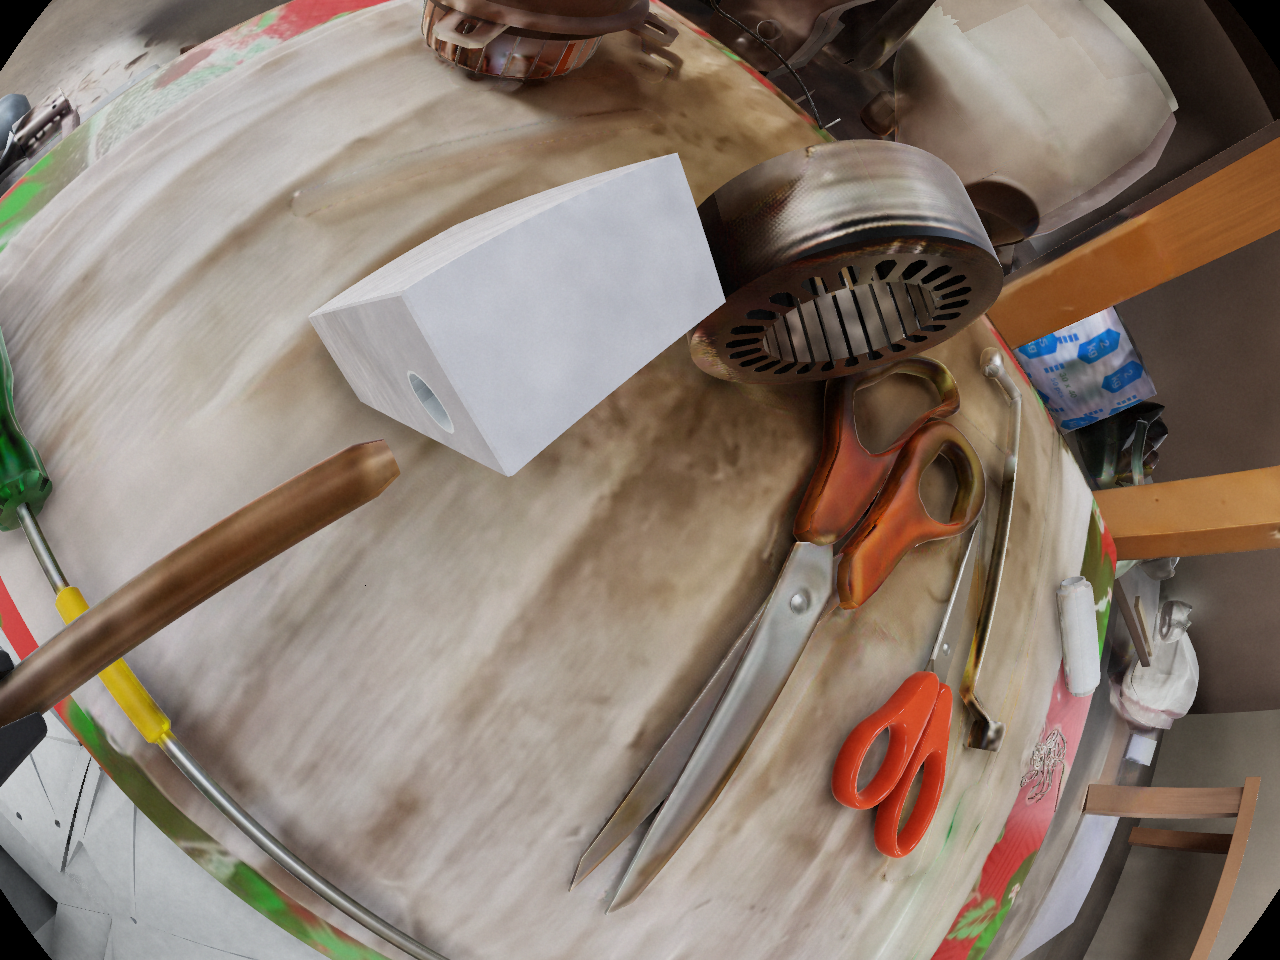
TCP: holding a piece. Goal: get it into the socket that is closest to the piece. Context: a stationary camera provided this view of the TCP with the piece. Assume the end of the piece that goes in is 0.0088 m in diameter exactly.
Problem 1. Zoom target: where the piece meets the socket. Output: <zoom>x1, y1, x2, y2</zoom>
<zoom>210, 360, 530, 680</zoom>
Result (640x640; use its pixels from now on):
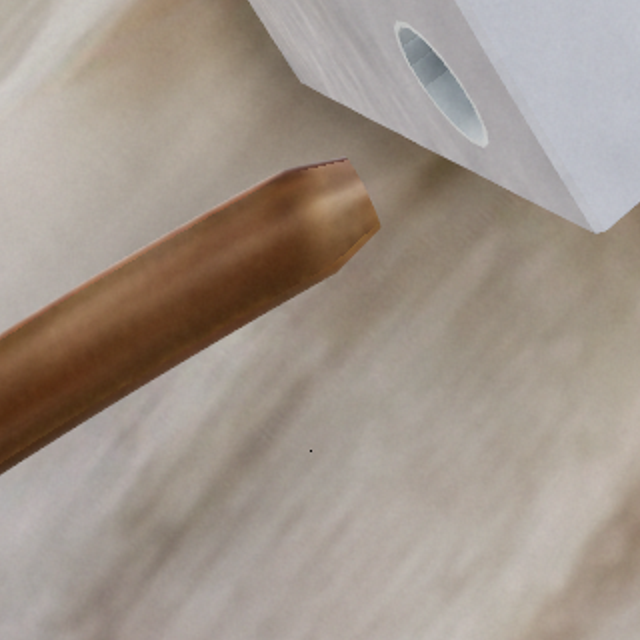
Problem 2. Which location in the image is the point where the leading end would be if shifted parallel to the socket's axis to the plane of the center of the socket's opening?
(454, 119)
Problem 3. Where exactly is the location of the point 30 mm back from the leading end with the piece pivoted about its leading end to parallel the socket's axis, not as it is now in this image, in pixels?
(77, 450)
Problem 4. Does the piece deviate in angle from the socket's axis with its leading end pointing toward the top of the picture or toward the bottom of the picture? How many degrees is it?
Down, 11°
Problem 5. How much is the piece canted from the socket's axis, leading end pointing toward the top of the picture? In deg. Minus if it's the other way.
-11
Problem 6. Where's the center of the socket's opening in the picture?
(440, 84)
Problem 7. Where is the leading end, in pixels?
(362, 193)
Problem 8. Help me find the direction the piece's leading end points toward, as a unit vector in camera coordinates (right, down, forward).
[0.74, -0.47, 0.49]
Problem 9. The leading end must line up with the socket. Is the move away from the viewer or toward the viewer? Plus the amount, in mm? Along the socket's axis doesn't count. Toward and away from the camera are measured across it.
Toward, 3.2 mm
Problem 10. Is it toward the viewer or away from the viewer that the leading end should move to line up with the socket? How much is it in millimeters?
Toward, 3.2 mm
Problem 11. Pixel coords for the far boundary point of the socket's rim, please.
(429, 94)
